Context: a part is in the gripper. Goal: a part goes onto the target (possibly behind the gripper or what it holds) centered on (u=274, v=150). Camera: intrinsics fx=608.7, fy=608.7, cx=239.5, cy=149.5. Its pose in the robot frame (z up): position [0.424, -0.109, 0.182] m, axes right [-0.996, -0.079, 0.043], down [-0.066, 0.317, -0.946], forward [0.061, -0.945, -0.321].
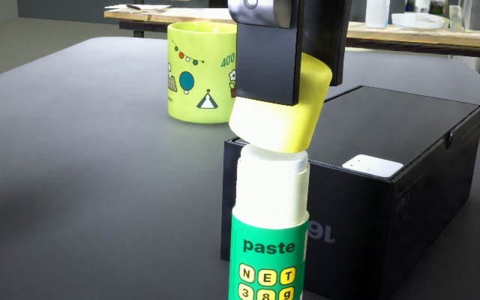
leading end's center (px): (269, 133)
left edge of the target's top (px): (240, 148)
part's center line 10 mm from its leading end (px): (276, 108)
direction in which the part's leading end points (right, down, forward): [-0.25, 0.87, 0.41]
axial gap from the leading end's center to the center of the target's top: 6 mm
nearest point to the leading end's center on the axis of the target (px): (275, 134)
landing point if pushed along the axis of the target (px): (268, 149)

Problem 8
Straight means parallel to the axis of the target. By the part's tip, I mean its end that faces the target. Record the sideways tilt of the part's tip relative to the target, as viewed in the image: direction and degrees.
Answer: Left, 13°

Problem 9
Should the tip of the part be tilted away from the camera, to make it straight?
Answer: No

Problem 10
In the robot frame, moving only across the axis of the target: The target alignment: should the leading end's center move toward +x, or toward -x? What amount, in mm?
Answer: -x, 2 mm

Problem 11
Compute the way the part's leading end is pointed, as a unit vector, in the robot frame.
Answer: [0.22, -0.09, -0.97]

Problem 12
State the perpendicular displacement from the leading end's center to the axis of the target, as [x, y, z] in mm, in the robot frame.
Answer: [-2.4, 1.3, 0.0]

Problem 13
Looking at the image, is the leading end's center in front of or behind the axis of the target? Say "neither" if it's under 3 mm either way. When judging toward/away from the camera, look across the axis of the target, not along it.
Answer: neither
